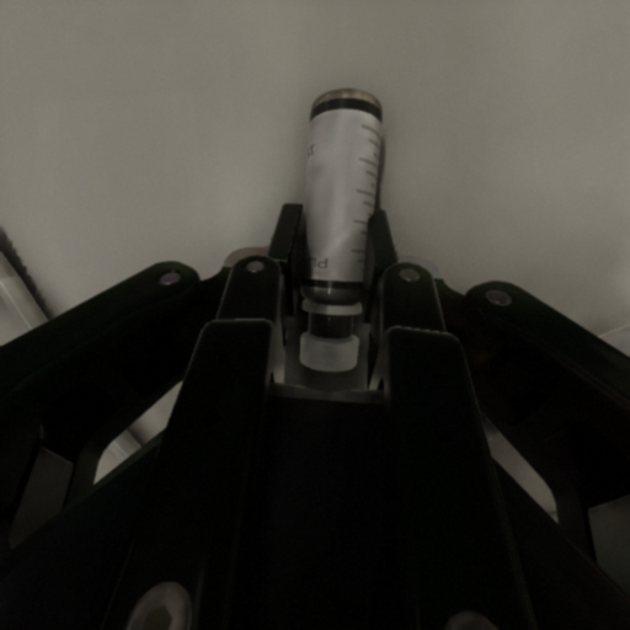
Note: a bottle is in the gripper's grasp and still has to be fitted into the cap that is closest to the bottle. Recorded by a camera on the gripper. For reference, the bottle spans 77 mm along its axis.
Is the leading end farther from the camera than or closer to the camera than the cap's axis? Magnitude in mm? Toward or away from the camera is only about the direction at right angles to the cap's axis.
0.0 mm

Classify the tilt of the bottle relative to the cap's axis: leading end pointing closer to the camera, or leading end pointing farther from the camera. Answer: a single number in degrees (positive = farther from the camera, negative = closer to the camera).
0

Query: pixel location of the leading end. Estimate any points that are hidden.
(329,333)

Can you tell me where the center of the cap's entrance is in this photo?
(329,336)

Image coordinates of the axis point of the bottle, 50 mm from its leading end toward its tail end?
(340,193)

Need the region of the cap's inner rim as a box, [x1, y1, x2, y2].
[306, 331, 353, 343]

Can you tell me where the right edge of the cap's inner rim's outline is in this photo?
(353,338)

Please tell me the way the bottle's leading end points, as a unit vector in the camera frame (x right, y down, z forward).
[-0.06, 0.98, 0.17]

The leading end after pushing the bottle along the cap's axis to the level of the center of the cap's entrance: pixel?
(329,336)

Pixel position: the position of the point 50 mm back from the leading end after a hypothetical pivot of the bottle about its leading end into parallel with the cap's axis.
(340,194)

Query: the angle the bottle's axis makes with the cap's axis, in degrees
0°
